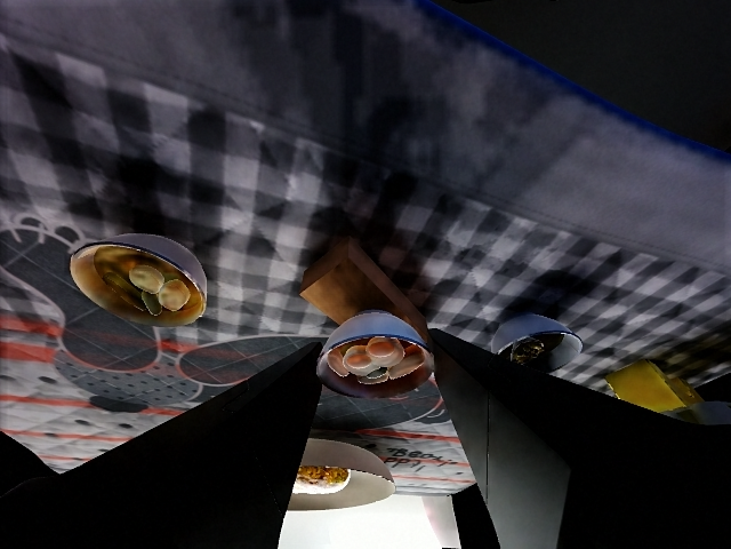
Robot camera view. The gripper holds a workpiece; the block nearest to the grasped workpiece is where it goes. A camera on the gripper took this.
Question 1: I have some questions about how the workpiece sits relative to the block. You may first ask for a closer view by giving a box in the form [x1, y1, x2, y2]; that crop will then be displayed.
[240, 170, 470, 400]
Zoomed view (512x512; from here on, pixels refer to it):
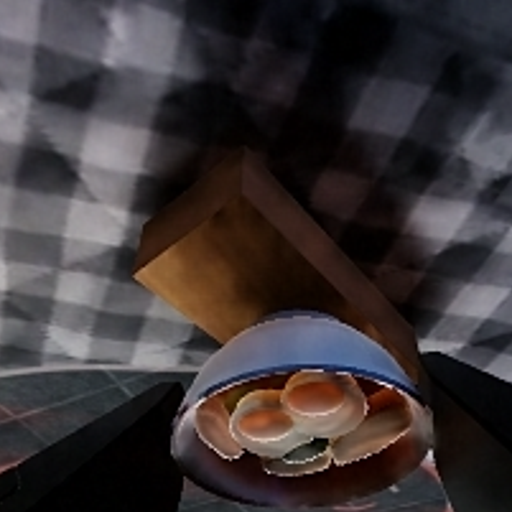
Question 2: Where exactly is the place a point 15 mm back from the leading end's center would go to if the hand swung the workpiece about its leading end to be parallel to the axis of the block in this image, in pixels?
[299, 420]
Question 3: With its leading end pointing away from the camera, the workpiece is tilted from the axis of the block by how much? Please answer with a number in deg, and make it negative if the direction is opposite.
0
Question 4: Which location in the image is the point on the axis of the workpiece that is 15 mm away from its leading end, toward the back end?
[300, 420]
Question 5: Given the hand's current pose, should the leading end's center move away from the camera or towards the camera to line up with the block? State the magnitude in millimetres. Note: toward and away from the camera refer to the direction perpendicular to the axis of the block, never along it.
2.9 mm away
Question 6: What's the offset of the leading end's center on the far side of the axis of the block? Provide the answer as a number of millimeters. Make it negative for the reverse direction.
-2.9
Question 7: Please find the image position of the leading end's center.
[295, 348]
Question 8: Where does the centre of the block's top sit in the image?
[294, 333]
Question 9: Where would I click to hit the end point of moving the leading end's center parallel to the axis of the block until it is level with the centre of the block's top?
[294, 323]
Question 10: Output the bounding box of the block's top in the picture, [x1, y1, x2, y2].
[120, 194, 436, 427]
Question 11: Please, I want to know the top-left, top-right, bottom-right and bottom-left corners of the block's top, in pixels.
[120, 270], [243, 194], [436, 383], [329, 427]
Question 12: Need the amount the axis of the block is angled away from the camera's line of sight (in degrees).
51
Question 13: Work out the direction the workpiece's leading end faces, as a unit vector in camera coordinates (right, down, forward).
[-0.03, -0.66, 0.75]
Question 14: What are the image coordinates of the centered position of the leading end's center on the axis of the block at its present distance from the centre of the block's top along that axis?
[295, 358]
